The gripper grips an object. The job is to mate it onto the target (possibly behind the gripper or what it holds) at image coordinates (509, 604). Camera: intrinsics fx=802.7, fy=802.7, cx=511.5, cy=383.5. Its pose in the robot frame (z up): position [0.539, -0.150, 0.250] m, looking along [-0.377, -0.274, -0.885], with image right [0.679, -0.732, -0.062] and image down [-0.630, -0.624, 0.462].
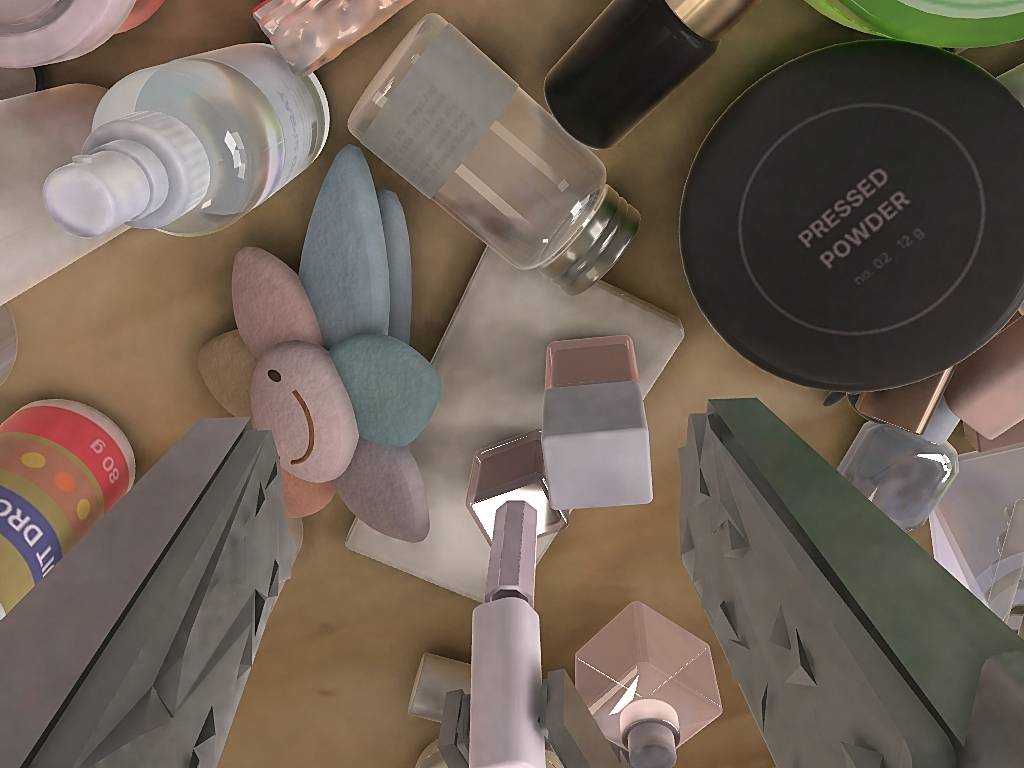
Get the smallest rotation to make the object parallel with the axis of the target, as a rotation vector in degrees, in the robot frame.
[-14, 9, 0]

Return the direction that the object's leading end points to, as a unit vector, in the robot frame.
[0.15, 0.24, -0.96]

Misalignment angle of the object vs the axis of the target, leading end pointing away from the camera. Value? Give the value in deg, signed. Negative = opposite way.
-15

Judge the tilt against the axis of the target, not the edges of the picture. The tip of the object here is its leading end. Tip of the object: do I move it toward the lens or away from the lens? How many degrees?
Away from the lens, 15°

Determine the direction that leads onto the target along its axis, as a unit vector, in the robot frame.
[0.00, 0.00, -1.00]

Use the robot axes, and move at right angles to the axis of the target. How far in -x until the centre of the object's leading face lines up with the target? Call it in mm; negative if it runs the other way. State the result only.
-0.4

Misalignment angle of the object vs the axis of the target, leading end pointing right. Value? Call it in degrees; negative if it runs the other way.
-5

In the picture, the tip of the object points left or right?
left

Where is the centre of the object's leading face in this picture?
[505, 614]

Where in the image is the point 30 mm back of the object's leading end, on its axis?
[507, 723]

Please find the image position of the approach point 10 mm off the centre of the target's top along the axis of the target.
[506, 630]

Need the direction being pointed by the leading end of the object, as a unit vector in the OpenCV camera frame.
[-0.02, -0.68, 0.73]

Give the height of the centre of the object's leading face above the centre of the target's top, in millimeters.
4.1 mm

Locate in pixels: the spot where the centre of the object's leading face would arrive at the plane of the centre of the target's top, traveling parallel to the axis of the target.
[507, 603]

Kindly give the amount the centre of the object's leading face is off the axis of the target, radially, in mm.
0.6 mm
